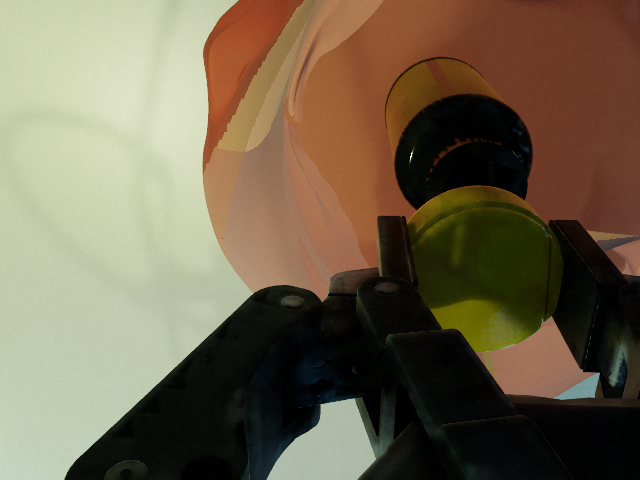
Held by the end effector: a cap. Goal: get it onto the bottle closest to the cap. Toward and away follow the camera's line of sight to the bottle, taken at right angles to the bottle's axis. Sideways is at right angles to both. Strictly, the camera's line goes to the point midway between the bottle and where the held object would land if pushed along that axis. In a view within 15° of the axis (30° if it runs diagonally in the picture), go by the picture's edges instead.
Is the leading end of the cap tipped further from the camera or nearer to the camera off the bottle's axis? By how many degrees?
Further, 1 degree
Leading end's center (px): (471, 256)
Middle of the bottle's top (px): (476, 190)
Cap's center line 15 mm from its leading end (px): (482, 283)
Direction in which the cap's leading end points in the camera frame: [0.03, -0.42, 0.91]
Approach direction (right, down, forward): [0.04, -0.43, 0.90]
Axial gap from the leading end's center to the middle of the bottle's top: 43.8 mm
